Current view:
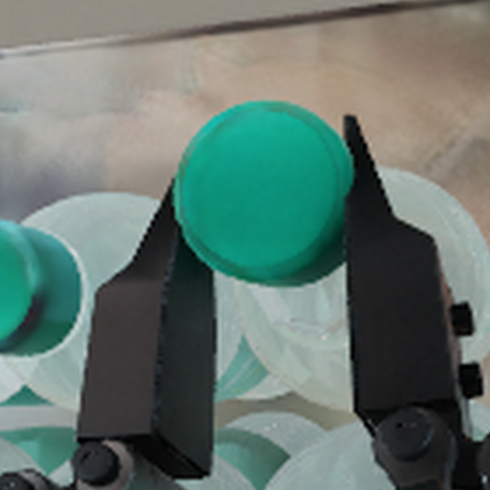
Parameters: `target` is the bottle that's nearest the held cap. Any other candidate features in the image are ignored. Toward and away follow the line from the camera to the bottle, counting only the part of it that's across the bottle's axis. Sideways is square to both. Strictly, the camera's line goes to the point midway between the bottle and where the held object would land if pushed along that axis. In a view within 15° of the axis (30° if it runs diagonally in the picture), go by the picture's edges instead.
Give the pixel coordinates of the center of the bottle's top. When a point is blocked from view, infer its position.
(308, 269)
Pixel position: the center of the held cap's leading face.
(285, 203)
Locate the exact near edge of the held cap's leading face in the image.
(362, 239)
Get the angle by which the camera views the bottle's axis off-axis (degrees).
14
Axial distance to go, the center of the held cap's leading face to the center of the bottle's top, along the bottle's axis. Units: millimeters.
Unclear when looking along the axis: probably 0 to 18 mm. A look from the side would help.
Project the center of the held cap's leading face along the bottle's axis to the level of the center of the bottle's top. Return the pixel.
(306, 215)
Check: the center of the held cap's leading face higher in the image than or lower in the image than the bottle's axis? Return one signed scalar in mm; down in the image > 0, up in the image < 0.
-9
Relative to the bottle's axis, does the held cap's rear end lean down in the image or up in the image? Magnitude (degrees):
1 degree down
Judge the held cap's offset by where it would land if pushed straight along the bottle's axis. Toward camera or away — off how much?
5 mm away from the camera.
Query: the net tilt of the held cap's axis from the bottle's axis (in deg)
1
